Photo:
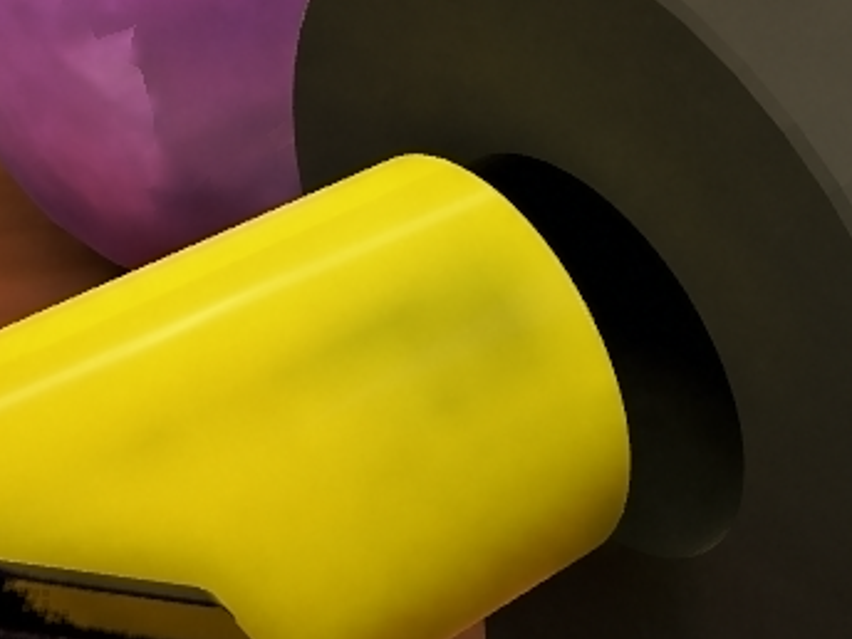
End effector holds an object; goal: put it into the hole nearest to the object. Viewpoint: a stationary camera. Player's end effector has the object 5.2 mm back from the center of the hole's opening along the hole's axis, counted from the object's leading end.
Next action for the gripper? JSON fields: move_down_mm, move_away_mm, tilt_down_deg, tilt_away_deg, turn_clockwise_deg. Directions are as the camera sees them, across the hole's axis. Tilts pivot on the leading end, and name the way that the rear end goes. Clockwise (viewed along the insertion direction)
{"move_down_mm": 3.6, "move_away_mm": -1.4, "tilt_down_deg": 3, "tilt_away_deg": 0, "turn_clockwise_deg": 0}
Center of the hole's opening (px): (580, 361)
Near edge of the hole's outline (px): (689, 298)
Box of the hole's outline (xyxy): [435, 153, 743, 558]
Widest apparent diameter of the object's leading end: 438 px
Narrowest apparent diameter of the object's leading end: 208 px
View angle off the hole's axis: 60°
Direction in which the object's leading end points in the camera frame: [0.72, -0.39, 0.57]
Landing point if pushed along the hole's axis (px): (545, 322)
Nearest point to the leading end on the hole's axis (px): (524, 396)
